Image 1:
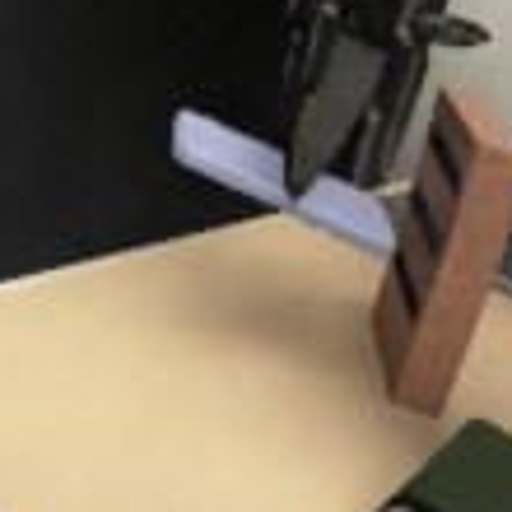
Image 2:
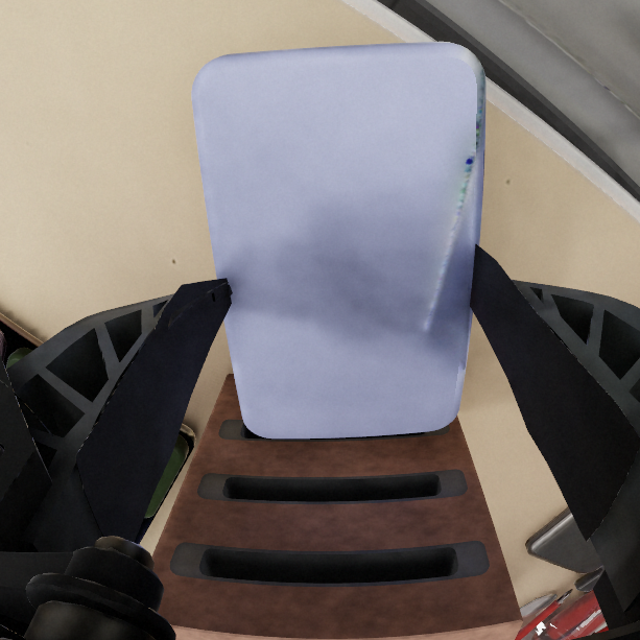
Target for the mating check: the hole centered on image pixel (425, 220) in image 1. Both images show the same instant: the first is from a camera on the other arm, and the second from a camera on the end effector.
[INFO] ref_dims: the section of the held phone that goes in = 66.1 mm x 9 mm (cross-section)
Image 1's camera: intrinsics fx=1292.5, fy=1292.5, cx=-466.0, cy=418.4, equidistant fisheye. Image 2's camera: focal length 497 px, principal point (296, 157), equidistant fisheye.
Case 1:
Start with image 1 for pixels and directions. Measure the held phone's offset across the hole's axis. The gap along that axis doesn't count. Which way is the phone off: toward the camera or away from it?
Away from the camera, 9.9 mm.

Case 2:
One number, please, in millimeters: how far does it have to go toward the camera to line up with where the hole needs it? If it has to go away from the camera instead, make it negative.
+9.9 mm

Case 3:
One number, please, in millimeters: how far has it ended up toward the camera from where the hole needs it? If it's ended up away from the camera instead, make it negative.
-9.9 mm

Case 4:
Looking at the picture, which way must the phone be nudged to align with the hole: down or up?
Up

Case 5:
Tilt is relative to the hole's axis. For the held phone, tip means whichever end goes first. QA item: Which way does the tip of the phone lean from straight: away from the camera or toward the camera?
The tip leans 3° away from the camera.

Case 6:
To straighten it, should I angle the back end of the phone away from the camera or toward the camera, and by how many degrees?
Away from the camera, 3 degrees

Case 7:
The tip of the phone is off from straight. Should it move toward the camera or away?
toward

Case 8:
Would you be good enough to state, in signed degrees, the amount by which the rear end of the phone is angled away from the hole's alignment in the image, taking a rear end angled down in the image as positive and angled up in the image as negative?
-9°

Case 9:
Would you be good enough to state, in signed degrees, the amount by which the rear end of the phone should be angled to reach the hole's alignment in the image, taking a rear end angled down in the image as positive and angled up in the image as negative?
+9°

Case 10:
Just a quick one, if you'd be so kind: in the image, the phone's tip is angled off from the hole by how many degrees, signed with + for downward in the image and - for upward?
+9°
